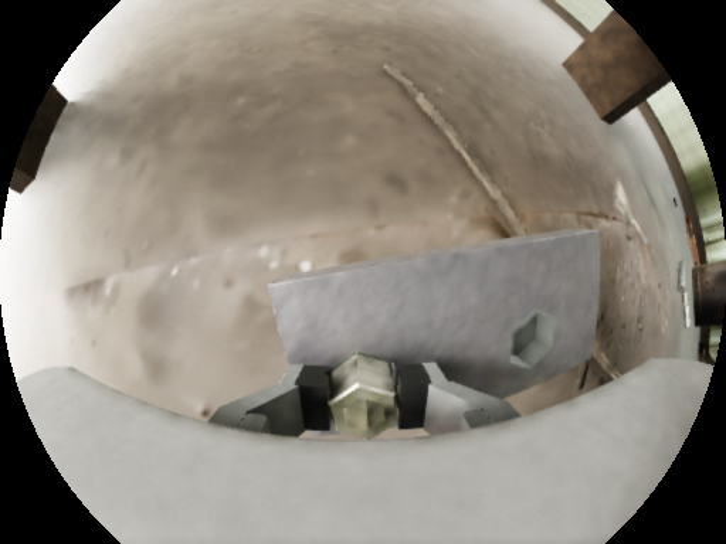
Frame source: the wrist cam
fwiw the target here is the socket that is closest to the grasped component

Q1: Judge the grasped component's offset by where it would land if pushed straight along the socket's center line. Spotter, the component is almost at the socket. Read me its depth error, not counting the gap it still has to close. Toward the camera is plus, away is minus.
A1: +2 mm
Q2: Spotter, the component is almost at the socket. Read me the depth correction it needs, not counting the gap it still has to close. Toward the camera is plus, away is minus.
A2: -2 mm
